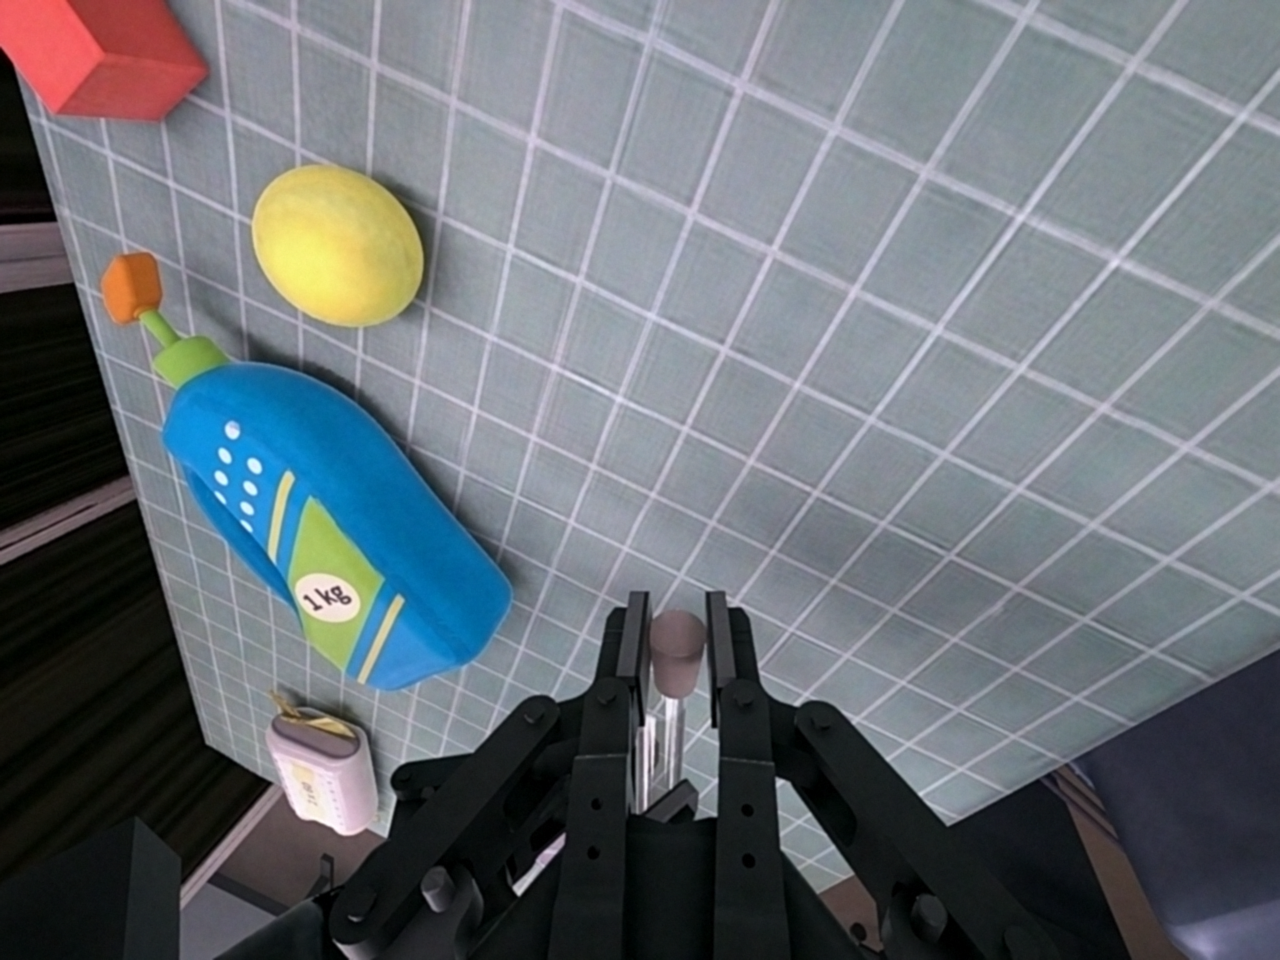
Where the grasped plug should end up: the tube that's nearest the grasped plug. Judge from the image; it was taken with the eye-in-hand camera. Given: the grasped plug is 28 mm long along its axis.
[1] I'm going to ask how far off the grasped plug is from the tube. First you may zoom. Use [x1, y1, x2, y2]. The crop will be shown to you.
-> [580, 620, 740, 780]
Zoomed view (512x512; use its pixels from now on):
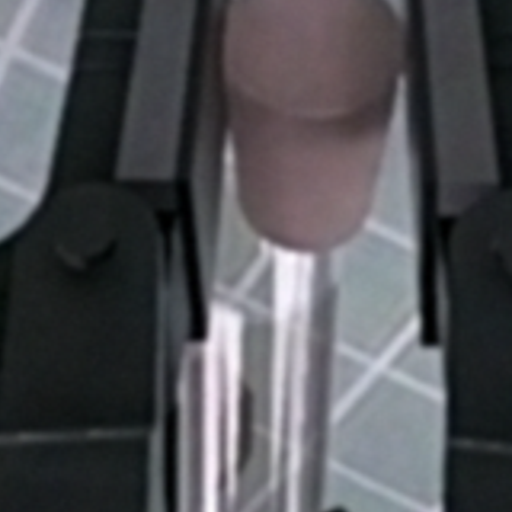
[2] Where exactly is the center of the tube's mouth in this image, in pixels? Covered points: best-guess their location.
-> (260, 241)
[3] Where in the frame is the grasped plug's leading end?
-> (304, 194)
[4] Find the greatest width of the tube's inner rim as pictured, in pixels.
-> 148 px
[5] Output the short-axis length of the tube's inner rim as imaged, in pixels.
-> 129 px
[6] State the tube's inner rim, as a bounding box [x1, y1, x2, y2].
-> [187, 178, 334, 308]
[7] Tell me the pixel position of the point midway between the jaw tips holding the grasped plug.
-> (314, 16)
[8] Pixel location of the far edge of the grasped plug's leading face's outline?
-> (306, 135)
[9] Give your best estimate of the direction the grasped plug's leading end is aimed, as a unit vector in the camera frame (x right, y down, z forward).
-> [0.01, 0.82, 0.57]
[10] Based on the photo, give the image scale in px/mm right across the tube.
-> 8.8
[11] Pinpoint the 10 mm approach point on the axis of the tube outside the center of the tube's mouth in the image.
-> (262, 184)
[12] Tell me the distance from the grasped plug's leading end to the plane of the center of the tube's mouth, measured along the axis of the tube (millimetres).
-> 4.9 mm
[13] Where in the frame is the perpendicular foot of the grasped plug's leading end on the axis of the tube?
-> (261, 213)
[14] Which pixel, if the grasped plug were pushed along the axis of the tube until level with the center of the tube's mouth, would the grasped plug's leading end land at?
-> (303, 222)
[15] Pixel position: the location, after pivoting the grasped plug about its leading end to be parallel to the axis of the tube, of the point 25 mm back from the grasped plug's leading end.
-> (312, 41)
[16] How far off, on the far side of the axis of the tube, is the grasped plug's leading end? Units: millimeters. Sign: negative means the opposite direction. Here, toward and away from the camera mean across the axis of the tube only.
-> 2.8
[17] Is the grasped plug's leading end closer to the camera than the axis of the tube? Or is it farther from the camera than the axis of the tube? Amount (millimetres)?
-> Farther, 2.8 mm
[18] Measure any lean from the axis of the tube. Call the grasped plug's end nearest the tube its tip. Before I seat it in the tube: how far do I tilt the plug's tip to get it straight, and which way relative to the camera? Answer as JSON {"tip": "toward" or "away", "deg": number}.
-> {"tip": "toward", "deg": 3}
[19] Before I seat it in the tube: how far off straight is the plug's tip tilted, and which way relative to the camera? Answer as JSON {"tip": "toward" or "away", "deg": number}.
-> {"tip": "away", "deg": 3}
